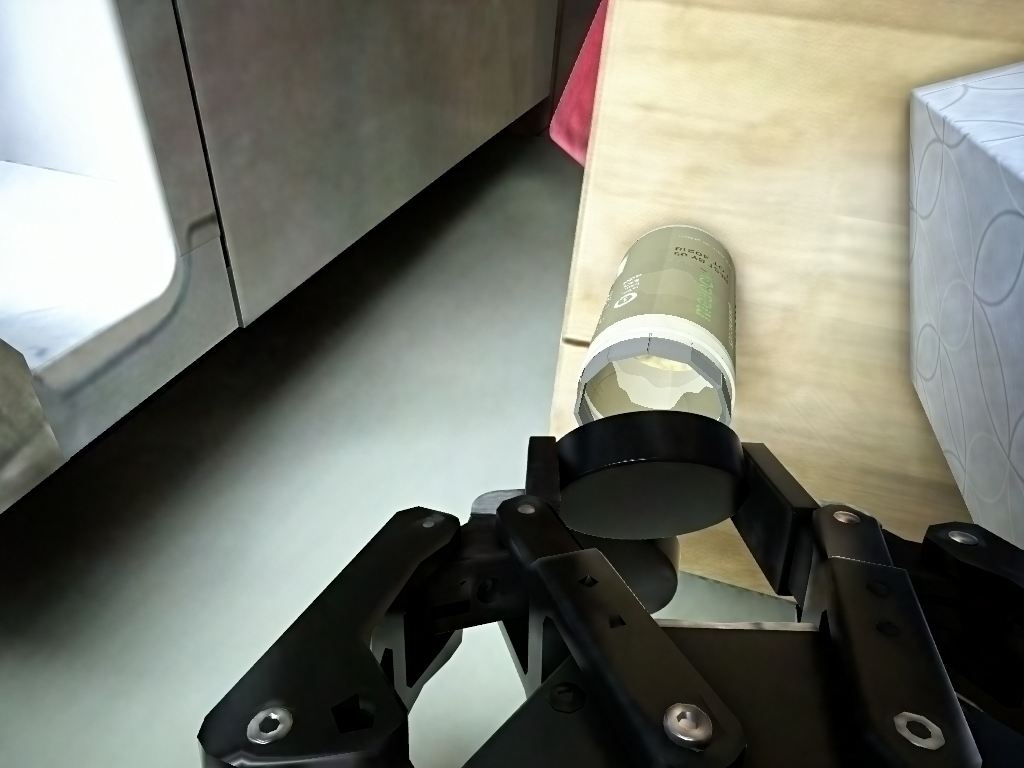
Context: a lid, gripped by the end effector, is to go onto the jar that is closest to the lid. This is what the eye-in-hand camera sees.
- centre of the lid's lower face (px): (641, 459)
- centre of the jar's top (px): (649, 417)
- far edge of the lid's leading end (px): (626, 498)
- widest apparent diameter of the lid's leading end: 195 px
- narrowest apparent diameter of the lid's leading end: 87 px
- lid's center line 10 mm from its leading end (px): (646, 494)
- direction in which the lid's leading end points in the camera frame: [0.01, -0.82, 0.57]
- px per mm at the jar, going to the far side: 2.8
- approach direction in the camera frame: [0.28, -0.54, 0.79]
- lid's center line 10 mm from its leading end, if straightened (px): (637, 484)

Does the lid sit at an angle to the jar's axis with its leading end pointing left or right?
left

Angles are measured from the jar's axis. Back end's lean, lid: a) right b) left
a

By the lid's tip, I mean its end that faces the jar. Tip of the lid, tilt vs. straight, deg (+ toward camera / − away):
21°

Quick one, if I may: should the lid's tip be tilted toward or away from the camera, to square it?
Away
